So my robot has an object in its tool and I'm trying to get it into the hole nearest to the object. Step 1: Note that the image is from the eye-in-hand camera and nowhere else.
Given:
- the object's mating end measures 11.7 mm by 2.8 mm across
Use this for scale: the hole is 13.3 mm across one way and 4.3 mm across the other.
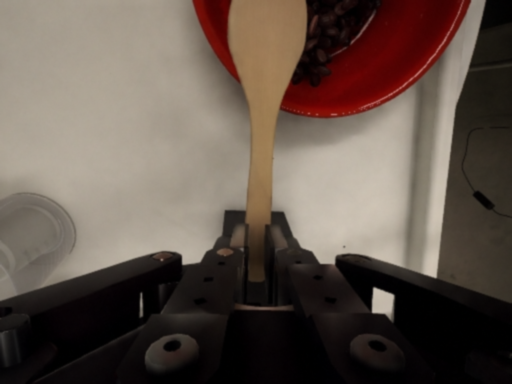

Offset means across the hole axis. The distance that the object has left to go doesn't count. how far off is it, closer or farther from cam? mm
farther, 5 mm

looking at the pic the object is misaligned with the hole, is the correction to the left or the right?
to the left

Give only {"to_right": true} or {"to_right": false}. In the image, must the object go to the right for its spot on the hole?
{"to_right": false}
